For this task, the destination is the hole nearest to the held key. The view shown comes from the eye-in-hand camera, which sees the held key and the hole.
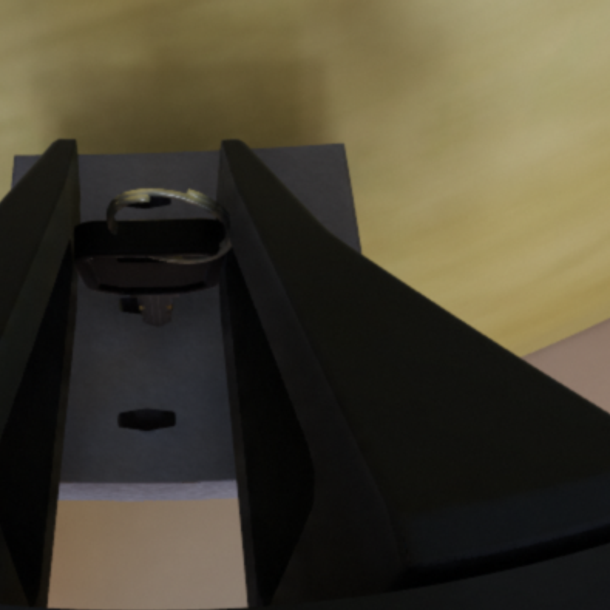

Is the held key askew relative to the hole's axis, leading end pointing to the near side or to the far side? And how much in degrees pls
Far side, 2 deg
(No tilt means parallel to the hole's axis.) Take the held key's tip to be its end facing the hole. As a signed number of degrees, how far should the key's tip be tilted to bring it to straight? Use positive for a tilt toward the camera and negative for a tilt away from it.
+2°
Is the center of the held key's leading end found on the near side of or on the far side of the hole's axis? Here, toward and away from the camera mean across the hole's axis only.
Near side
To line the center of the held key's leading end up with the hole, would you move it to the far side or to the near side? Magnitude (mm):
Far side, 4.7 mm
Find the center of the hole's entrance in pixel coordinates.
[146, 304]
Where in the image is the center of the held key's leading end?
[157, 323]
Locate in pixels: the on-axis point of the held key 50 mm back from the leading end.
[145, 217]
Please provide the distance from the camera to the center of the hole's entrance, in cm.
15.3 cm
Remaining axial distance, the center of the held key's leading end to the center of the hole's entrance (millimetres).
1.8 mm
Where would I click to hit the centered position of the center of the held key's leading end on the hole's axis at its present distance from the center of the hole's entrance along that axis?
[145, 301]
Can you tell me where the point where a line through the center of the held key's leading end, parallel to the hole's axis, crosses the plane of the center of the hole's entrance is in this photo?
[157, 326]
